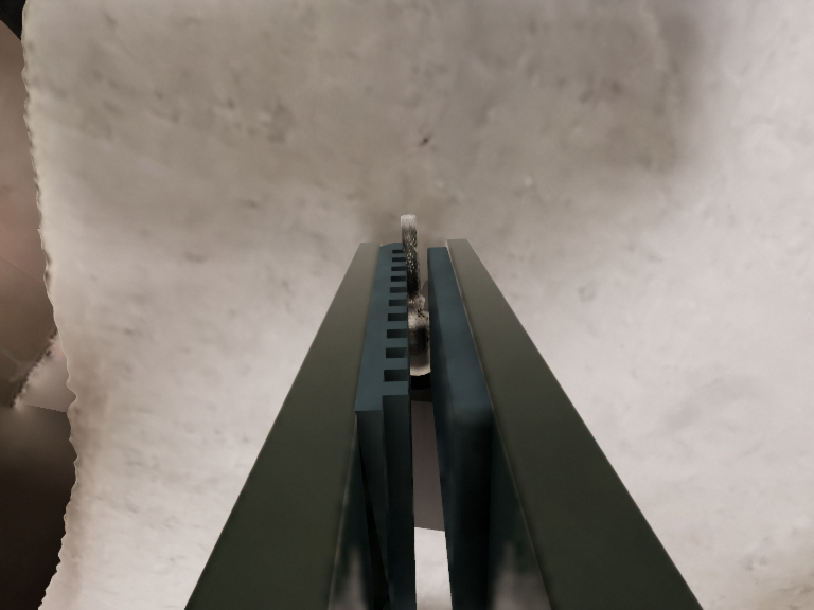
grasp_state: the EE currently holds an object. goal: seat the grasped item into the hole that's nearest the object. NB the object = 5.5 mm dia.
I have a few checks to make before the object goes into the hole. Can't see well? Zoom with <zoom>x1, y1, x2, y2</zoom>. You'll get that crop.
<zoom>270, 190, 570, 490</zoom>
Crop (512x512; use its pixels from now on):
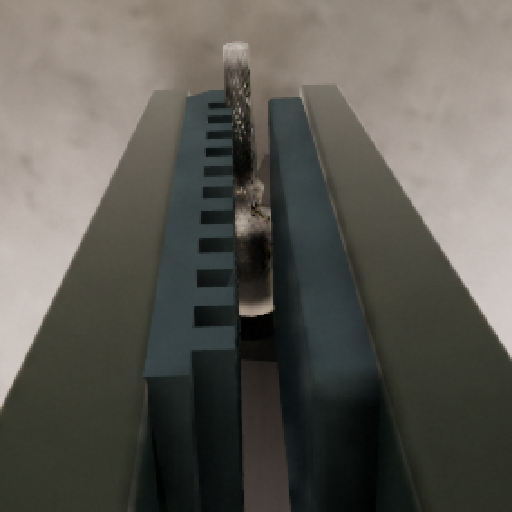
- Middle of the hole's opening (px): (250, 324)
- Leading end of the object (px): (251, 307)
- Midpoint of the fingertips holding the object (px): (248, 209)
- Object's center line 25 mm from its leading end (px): (236, 65)
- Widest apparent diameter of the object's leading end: 57 px
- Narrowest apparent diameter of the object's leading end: 32 px
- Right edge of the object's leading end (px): (280, 305)
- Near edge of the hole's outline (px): (250, 340)
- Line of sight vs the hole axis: 59.9 degrees
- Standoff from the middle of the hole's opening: 4 mm
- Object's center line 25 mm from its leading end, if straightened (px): (251, 57)
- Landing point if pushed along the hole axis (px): (251, 338)
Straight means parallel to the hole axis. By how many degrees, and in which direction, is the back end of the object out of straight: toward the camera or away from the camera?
4.9°, toward the camera
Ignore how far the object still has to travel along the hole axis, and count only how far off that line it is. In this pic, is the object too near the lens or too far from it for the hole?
Too near
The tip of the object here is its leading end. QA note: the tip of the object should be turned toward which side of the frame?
Left
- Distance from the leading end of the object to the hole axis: 3 mm
